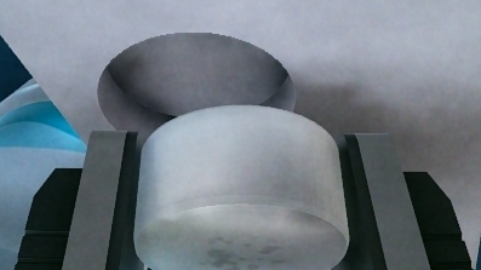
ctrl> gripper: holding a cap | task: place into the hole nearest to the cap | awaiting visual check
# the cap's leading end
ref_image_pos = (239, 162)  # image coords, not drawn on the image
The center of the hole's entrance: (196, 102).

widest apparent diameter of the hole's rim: 198 px
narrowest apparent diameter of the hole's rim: 125 px
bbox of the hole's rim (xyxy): [97, 32, 295, 157]
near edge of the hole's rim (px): (194, 32)
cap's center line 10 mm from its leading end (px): (239, 222)
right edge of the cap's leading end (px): (337, 163)
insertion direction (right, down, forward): [0.02, -0.80, 0.60]
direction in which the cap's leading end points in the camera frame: [0.02, -0.82, 0.57]
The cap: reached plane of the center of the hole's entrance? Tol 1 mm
no
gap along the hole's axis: 11.6 mm
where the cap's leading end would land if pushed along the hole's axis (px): (238, 103)
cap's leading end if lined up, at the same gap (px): (194, 162)
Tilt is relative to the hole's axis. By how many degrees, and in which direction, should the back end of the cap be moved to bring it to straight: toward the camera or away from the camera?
2°, toward the camera
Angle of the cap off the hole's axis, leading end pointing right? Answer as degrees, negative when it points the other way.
0
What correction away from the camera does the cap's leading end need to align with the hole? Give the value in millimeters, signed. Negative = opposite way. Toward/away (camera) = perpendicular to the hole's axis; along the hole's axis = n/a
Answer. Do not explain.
0.1
